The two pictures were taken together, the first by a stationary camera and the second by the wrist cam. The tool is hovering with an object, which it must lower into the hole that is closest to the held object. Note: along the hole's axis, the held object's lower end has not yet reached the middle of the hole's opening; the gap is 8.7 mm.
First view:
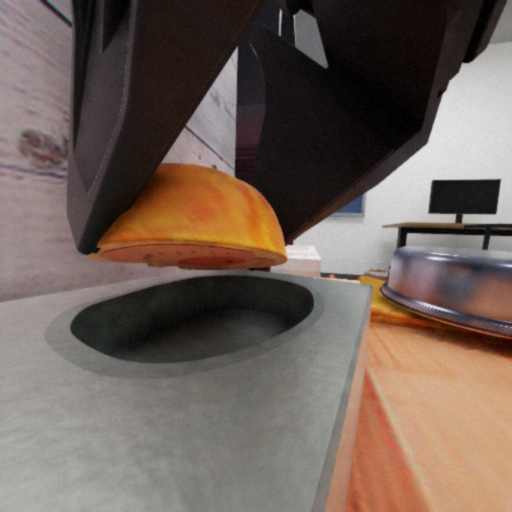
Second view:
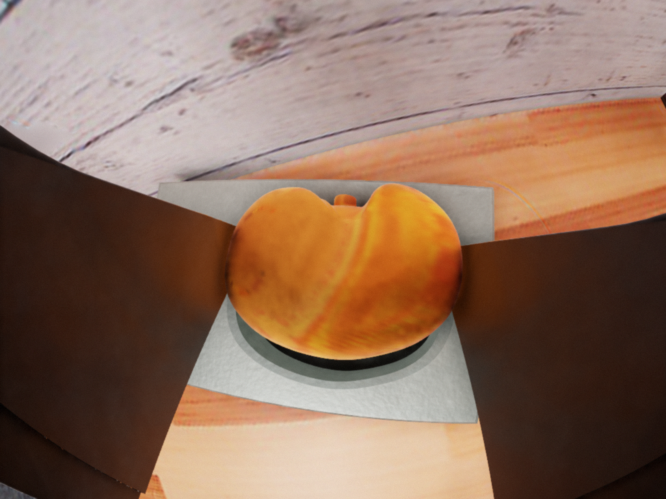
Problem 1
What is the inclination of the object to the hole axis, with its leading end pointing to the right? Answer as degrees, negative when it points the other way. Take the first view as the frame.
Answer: +1

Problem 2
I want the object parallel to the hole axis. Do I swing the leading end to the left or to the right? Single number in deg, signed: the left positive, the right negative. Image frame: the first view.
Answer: +1

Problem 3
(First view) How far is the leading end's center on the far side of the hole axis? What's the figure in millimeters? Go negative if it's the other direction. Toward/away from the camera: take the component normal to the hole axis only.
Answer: +7.7

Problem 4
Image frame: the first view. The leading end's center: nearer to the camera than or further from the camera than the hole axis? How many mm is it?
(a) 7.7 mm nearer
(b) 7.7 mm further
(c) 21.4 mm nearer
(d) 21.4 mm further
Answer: b

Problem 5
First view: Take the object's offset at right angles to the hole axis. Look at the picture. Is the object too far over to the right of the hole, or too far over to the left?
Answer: left

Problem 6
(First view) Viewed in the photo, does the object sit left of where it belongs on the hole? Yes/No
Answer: Yes

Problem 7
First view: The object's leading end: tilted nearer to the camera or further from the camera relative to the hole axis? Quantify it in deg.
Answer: nearer, 14 degrees

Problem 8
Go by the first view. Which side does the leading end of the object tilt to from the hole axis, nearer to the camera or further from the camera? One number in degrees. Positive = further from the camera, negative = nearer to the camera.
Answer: -14

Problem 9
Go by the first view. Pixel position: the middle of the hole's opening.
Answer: [220, 296]

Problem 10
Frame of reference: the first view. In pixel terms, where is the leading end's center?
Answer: [207, 262]

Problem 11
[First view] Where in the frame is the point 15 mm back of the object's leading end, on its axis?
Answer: [207, 216]

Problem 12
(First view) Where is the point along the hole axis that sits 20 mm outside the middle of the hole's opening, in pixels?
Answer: [221, 226]

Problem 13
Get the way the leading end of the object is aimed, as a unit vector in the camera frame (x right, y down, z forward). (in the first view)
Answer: [0.03, 0.99, -0.14]

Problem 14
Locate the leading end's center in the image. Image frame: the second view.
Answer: [343, 275]

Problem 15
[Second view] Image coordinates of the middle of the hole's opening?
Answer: [335, 301]

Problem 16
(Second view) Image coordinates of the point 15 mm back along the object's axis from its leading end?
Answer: [346, 262]

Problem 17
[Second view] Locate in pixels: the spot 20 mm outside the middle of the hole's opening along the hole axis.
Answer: [321, 303]

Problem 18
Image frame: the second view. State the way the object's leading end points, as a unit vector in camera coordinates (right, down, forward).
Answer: [-0.02, 0.28, 0.96]

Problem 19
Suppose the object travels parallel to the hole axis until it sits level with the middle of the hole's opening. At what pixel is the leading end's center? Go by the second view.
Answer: [347, 276]

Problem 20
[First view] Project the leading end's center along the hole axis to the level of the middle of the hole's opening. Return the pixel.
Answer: [206, 290]

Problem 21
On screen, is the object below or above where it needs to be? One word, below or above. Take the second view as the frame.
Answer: above

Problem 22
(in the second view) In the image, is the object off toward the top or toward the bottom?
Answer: Top
